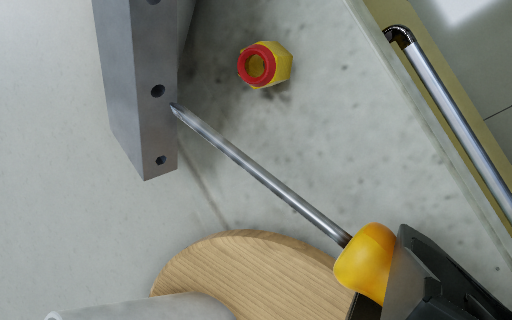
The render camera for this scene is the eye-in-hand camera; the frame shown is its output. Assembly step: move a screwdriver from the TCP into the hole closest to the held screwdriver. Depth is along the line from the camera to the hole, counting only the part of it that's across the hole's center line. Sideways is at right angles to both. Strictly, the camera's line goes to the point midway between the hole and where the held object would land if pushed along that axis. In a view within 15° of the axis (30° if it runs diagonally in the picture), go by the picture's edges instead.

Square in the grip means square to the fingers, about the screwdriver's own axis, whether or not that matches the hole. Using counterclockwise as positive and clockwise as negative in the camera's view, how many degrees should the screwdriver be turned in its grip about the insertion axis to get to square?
-24.6°
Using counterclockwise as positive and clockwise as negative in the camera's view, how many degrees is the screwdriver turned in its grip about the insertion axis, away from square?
+24.6°
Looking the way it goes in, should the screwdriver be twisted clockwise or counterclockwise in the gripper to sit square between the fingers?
It should be twisted clockwise in the gripper.
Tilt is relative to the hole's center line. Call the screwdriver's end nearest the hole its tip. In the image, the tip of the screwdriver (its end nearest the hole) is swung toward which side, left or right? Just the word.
left
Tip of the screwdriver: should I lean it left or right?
Right.
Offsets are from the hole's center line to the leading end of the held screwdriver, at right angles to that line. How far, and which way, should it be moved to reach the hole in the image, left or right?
0.8 mm left
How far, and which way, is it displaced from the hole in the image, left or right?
0.8 mm right
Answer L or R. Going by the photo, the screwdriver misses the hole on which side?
R
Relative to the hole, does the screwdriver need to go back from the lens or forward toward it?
Forward toward the lens, 7.7 mm.
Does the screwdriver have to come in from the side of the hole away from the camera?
Yes
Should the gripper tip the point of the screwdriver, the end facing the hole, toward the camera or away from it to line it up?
Away from it
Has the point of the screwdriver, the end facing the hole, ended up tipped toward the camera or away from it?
Toward the camera
